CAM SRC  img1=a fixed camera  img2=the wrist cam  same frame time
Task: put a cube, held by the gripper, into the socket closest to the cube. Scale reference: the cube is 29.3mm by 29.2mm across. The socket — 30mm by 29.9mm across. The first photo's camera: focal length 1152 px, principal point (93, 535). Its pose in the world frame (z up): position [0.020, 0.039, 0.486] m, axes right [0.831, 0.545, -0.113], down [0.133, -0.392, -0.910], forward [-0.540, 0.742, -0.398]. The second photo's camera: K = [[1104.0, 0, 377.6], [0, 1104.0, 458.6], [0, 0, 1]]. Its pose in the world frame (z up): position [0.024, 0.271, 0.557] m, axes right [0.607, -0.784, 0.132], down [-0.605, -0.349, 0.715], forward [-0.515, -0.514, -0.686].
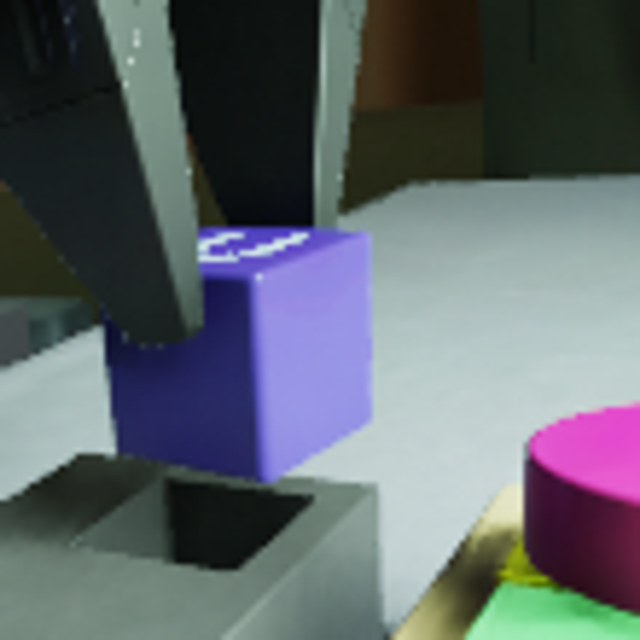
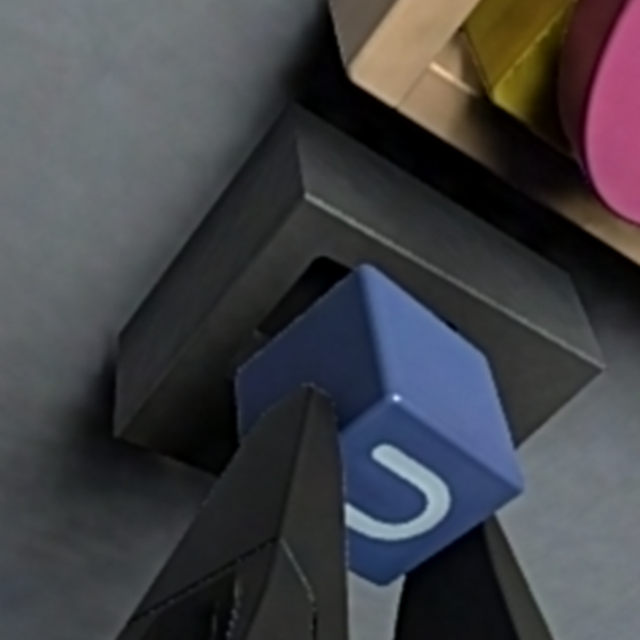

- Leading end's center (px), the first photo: (243, 439)
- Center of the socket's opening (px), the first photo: (194, 520)
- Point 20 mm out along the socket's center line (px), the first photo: (183, 400)
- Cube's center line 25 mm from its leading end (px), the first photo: (233, 277)
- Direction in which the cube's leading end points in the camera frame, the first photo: [0.11, 0.91, 0.40]
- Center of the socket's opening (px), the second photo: (340, 352)
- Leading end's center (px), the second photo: (361, 365)
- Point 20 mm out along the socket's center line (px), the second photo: (353, 433)
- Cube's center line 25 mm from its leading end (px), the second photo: (383, 480)
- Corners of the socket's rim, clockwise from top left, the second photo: (319, 252), (461, 329), (357, 437), (218, 374)
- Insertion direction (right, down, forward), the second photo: [-0.13, -0.72, 0.69]
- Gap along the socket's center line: 13 mm
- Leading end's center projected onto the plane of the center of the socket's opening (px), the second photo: (351, 312)
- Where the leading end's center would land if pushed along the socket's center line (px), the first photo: (248, 518)
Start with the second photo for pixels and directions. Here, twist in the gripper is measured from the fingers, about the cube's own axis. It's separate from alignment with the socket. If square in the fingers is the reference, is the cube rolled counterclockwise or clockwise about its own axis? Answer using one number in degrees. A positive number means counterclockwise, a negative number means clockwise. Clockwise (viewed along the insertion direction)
-1
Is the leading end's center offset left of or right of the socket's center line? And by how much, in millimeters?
Right, 3 mm
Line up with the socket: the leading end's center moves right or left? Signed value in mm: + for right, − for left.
-3
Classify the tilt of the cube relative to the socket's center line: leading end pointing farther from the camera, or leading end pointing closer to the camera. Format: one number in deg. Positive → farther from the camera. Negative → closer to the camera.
0
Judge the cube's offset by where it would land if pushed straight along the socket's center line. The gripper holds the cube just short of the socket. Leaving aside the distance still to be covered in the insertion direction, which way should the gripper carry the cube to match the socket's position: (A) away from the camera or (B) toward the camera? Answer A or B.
A
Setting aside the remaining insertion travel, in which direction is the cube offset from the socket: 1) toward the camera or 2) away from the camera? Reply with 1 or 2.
1
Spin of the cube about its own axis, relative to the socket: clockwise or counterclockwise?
Clockwise
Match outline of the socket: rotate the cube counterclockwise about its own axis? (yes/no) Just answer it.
Yes
